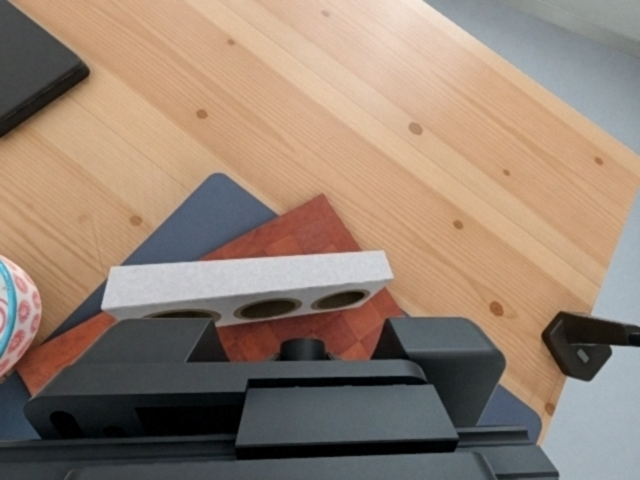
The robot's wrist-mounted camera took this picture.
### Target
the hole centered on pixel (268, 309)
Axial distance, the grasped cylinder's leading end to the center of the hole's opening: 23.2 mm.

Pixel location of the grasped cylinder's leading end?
(303, 344)
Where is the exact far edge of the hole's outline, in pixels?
(271, 316)
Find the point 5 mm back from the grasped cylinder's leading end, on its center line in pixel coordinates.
(303, 353)
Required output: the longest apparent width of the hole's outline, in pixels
56
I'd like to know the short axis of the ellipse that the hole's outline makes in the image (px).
15
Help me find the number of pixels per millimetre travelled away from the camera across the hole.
0.5
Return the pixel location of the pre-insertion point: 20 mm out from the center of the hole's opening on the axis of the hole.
(272, 343)
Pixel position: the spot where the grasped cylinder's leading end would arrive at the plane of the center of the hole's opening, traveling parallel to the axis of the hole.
(297, 308)
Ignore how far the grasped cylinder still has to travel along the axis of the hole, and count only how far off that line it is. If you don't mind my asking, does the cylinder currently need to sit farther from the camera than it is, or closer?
closer
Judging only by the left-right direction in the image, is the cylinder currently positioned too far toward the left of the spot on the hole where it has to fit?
No
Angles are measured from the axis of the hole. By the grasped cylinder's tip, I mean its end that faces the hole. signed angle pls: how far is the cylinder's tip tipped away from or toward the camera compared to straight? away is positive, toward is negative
+8°
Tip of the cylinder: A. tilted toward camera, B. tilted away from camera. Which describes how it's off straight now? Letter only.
B
